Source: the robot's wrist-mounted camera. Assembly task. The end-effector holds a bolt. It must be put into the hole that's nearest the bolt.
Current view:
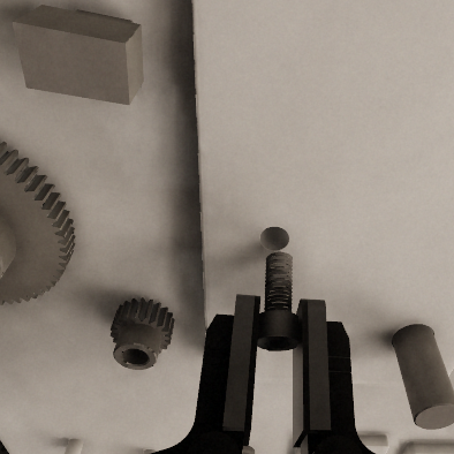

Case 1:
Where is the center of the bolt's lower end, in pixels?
[279, 258]
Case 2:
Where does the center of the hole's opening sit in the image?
[274, 239]
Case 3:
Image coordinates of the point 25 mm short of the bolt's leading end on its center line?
[277, 333]
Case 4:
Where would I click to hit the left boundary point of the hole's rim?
[260, 239]
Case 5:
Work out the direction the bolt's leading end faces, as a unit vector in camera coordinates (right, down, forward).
[0.00, -0.91, 0.41]
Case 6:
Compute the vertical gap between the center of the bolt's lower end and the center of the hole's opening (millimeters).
6 mm
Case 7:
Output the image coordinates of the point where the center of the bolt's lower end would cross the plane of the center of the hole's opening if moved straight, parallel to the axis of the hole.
[279, 247]
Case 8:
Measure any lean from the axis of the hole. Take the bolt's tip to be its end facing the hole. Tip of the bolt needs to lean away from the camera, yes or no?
Yes
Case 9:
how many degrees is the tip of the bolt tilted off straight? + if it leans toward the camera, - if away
+21°
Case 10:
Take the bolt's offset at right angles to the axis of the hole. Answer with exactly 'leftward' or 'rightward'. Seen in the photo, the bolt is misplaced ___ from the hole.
rightward
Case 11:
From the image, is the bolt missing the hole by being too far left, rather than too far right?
No
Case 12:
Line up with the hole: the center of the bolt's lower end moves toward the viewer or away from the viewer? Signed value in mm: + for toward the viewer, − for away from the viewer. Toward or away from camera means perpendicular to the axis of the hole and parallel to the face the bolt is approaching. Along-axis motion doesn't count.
3
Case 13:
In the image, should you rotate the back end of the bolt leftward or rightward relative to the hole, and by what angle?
Rightward, 3°
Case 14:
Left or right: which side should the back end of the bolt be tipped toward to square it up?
Right
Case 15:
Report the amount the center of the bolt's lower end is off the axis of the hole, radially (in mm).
3 mm
